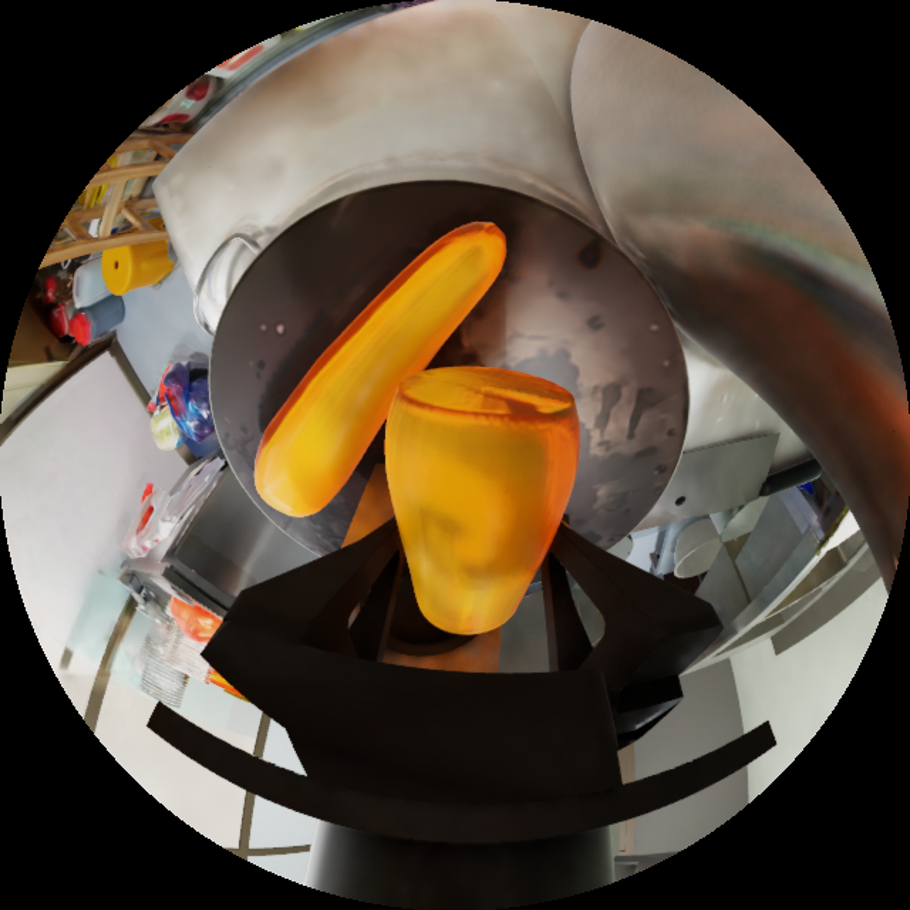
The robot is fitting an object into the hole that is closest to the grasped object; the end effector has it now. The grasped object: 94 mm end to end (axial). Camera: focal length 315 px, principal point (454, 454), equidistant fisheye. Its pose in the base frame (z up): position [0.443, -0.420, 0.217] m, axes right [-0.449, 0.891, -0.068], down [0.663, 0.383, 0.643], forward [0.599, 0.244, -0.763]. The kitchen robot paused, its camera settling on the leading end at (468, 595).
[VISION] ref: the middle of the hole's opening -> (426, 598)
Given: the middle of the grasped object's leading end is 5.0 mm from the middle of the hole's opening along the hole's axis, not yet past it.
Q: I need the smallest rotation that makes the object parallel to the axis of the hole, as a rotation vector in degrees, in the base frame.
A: [-5, 10, 0]
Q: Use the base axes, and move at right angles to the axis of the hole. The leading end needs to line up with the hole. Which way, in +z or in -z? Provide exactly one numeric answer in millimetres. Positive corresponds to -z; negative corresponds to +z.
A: -0.8
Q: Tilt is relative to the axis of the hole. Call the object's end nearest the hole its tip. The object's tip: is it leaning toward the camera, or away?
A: toward
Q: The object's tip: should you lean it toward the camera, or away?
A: away
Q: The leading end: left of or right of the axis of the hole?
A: right
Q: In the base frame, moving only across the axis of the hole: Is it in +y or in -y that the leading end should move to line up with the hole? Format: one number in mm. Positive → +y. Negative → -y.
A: -17.4
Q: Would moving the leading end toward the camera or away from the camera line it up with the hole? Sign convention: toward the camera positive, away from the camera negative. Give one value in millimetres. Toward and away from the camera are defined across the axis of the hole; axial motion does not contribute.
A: -1.0
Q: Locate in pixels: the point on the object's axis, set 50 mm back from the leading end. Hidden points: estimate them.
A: (478, 510)
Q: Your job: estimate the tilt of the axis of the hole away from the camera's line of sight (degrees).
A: 24°
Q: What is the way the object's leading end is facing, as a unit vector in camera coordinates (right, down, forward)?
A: [-0.04, 0.87, 0.49]
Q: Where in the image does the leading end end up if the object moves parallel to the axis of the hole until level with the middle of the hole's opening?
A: (468, 599)
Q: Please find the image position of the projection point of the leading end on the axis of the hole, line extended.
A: (425, 594)
